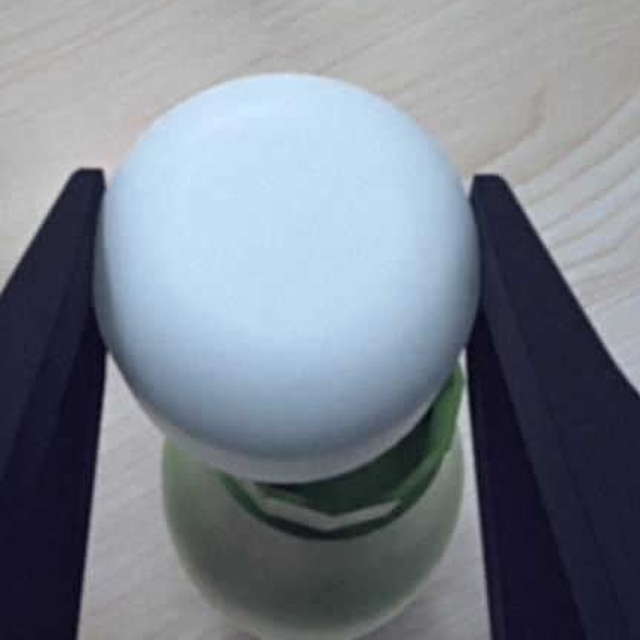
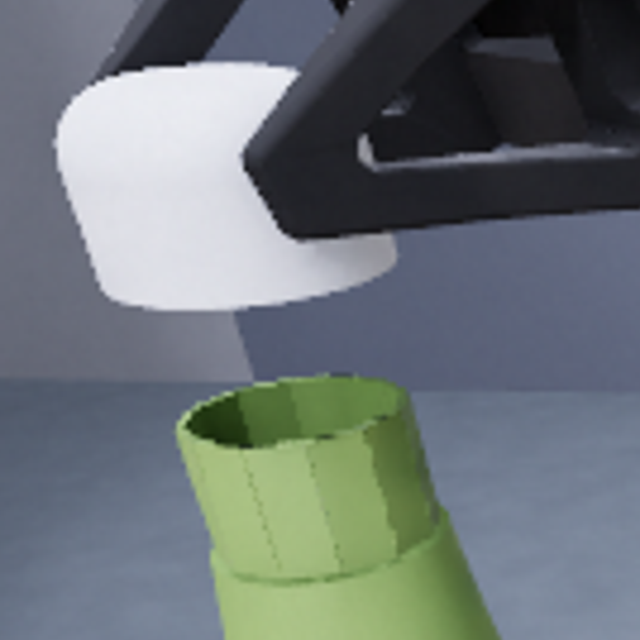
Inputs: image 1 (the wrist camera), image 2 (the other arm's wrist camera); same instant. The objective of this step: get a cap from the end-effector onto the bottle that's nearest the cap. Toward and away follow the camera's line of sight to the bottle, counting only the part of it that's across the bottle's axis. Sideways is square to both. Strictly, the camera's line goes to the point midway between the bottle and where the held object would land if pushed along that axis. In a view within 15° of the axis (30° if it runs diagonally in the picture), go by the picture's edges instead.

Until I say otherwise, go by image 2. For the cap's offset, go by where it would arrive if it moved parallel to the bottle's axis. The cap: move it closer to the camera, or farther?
Farther

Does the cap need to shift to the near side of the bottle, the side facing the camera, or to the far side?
far
